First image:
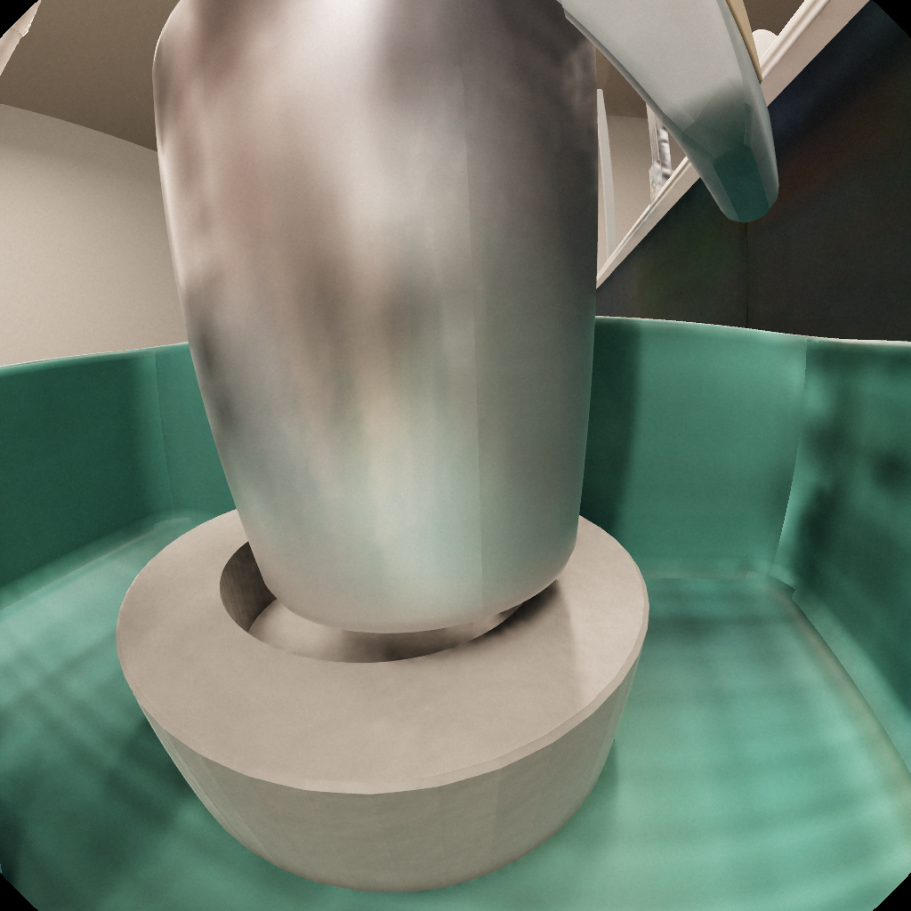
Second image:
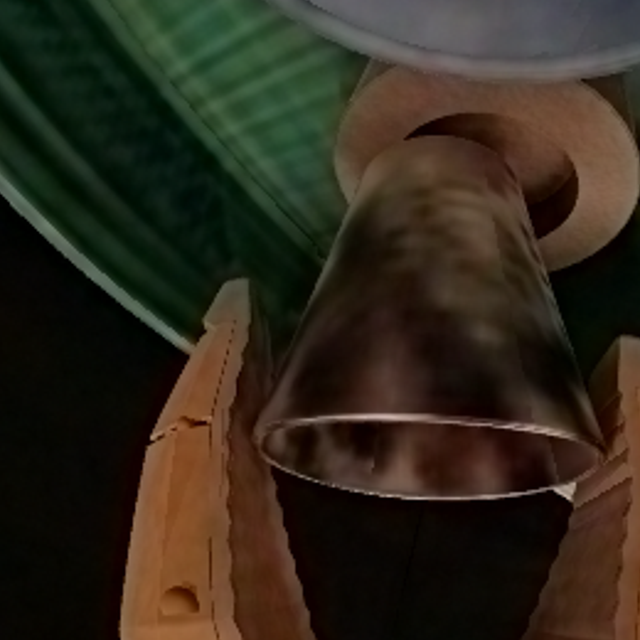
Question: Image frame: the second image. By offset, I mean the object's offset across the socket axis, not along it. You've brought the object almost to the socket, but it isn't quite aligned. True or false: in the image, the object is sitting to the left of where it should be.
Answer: True
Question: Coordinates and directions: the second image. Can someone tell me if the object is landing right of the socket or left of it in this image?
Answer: It's landing left of it.
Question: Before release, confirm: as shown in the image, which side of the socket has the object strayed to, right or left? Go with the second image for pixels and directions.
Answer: Left
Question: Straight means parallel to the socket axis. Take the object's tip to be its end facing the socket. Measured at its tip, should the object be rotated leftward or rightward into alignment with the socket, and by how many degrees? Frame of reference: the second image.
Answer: Rightward, 7°
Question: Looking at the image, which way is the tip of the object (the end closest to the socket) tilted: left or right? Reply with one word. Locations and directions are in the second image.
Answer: left
